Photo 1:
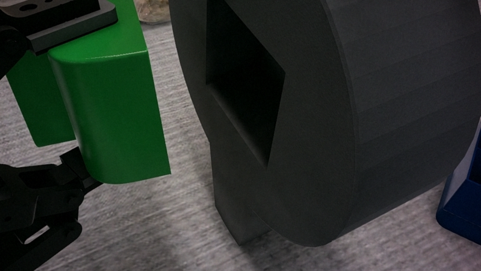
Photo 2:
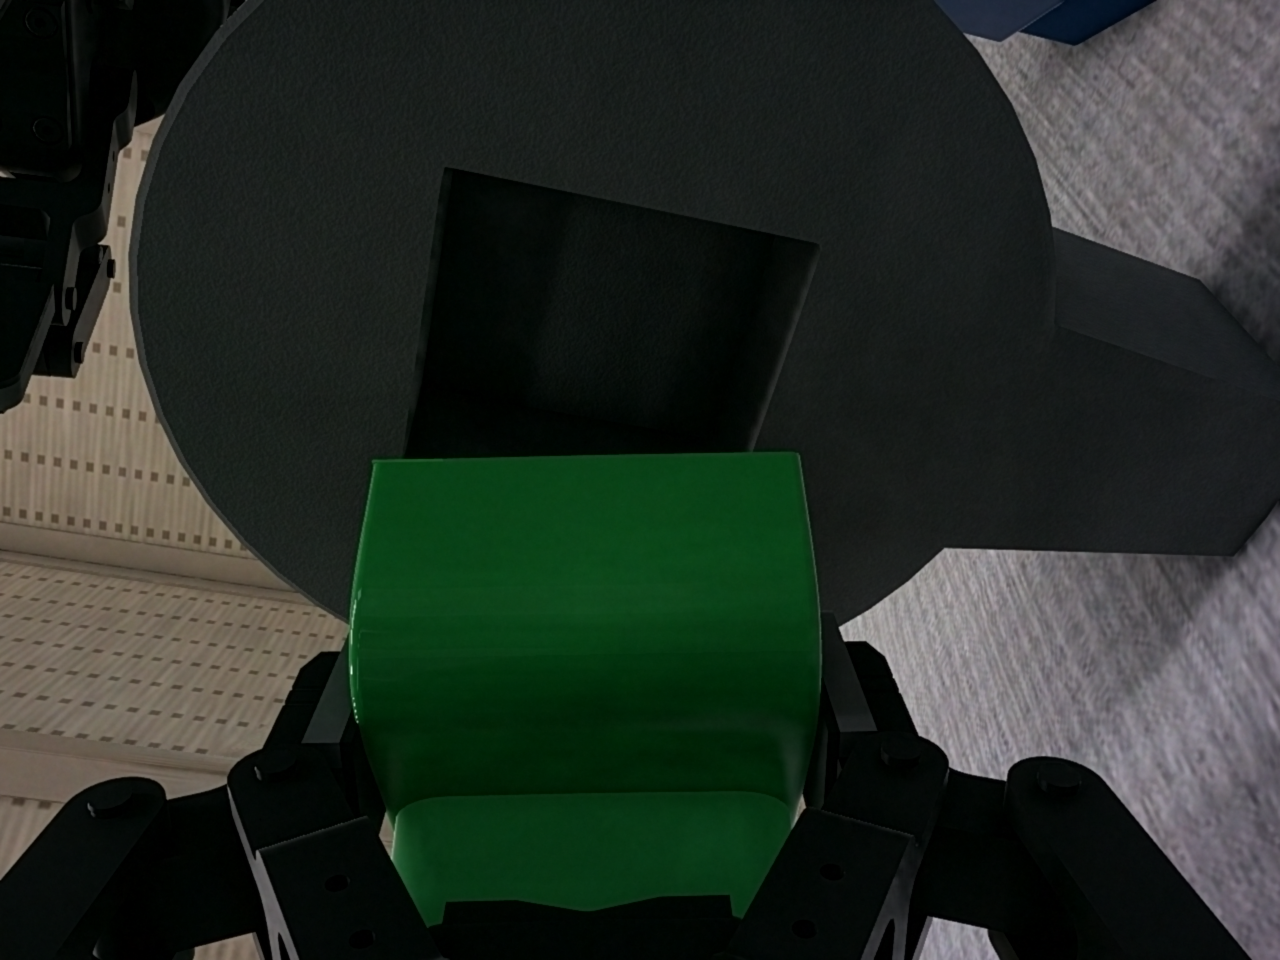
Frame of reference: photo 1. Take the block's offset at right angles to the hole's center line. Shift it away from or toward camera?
Toward
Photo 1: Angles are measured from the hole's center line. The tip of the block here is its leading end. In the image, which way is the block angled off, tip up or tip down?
Tip down
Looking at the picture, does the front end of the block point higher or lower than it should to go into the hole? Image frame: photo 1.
lower
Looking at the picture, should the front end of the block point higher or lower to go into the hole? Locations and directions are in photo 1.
higher
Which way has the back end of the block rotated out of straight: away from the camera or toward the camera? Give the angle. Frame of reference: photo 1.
Away from the camera, 11°
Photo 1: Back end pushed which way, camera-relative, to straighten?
Toward the camera.
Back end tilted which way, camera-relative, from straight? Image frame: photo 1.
Away from the camera.
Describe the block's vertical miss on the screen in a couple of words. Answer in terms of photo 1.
Too far up
